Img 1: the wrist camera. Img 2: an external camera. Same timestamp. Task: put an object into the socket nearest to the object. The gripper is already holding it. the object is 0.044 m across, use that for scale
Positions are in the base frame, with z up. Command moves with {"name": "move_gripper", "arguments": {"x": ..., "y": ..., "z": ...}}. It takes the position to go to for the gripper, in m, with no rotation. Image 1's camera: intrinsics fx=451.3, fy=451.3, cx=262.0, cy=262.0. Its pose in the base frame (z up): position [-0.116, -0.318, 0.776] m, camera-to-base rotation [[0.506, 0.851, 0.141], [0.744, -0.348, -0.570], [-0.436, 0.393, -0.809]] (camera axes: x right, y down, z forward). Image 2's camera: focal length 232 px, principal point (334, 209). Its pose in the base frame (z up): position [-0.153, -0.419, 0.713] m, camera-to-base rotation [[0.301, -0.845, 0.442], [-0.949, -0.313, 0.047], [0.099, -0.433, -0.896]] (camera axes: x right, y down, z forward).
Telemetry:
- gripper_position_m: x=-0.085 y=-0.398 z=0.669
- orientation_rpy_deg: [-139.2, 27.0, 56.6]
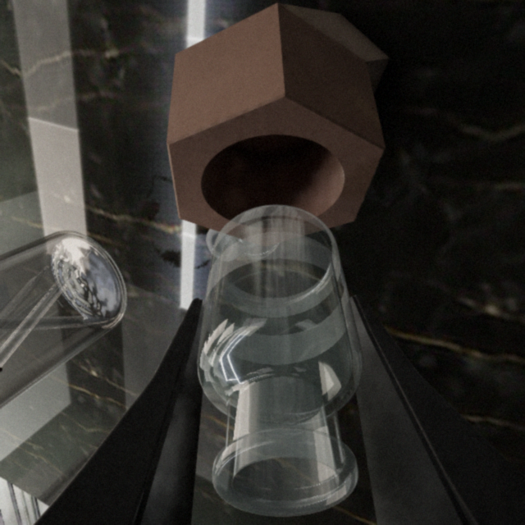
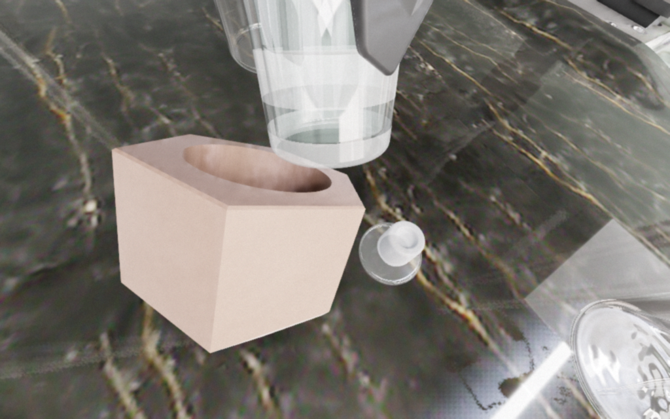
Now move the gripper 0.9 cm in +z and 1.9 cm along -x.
{"name": "move_gripper", "arguments": {"x": -0.104, "y": -0.398, "z": 0.678}}
